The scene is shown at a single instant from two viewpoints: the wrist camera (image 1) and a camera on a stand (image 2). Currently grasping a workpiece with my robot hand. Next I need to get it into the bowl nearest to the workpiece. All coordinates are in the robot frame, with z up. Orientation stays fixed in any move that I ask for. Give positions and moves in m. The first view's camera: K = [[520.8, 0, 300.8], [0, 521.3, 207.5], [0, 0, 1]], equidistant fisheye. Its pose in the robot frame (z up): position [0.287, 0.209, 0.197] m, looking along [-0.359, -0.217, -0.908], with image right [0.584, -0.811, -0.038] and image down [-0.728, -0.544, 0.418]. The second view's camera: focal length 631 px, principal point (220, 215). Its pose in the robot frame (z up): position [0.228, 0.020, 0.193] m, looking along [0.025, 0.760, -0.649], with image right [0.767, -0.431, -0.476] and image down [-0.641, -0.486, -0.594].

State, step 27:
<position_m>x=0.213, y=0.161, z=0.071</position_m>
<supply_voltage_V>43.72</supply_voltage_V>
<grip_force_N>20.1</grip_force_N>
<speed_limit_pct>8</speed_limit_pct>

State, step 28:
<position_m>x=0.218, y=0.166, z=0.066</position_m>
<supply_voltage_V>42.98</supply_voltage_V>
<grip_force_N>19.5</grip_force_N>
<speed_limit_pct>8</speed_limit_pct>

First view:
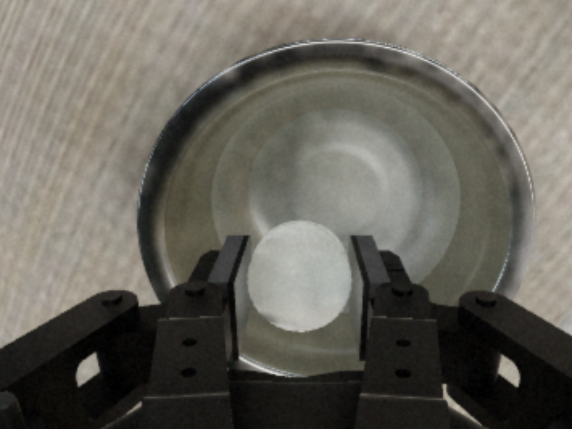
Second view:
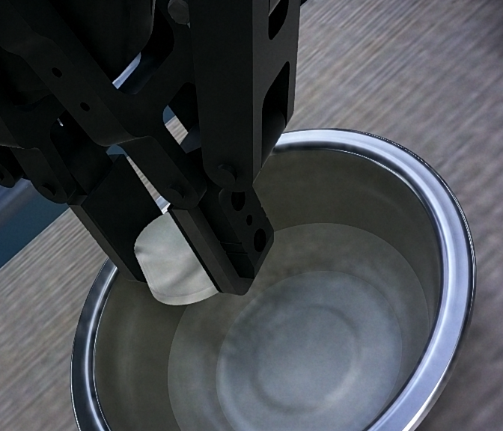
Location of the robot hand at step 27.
x=0.213, y=0.161, z=0.071

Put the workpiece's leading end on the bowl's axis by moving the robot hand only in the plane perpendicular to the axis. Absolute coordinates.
x=0.226, y=0.157, z=0.066
